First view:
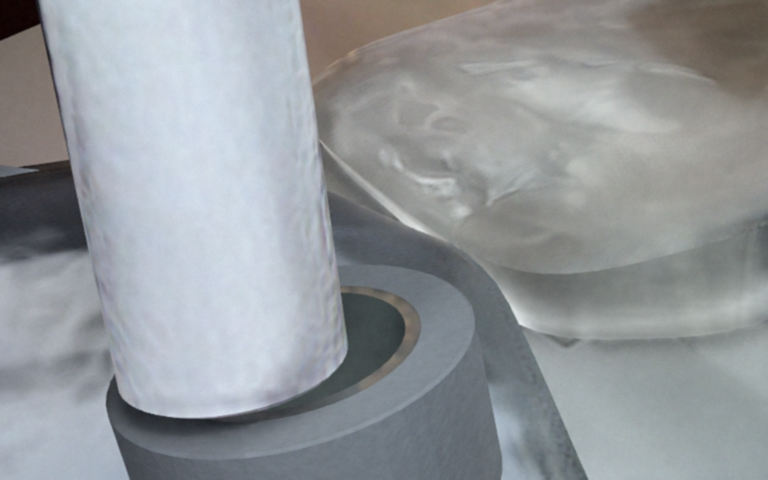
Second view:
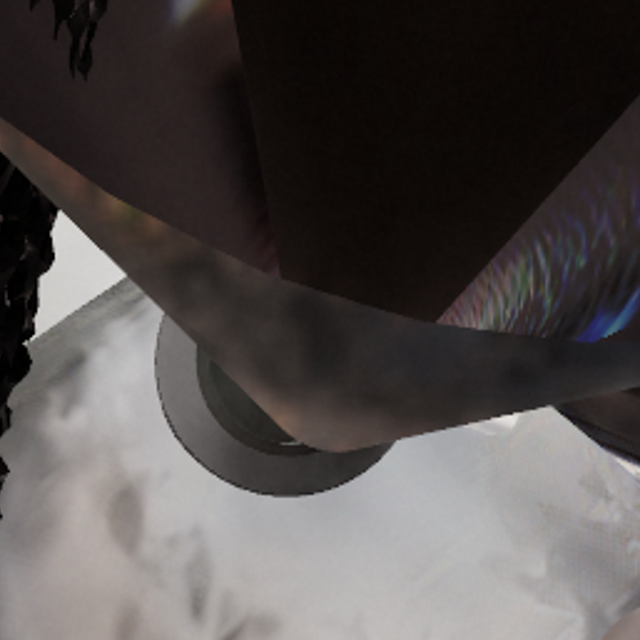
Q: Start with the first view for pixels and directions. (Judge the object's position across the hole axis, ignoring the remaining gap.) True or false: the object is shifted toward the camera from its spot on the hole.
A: True
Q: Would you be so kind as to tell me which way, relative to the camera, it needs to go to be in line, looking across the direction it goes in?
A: Away from the camera
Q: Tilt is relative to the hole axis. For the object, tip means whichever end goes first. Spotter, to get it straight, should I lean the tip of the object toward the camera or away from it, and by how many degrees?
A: Away from the camera, 3°
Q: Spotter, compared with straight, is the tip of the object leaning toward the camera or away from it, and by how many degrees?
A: Toward the camera, 3°
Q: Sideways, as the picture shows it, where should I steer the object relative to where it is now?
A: Further right
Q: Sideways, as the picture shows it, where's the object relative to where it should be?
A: Too far left
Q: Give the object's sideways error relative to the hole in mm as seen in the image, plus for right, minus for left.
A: -13.4 mm
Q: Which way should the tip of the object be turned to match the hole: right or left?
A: Right
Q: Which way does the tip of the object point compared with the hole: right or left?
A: Left
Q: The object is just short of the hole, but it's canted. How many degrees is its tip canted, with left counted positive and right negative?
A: +5°
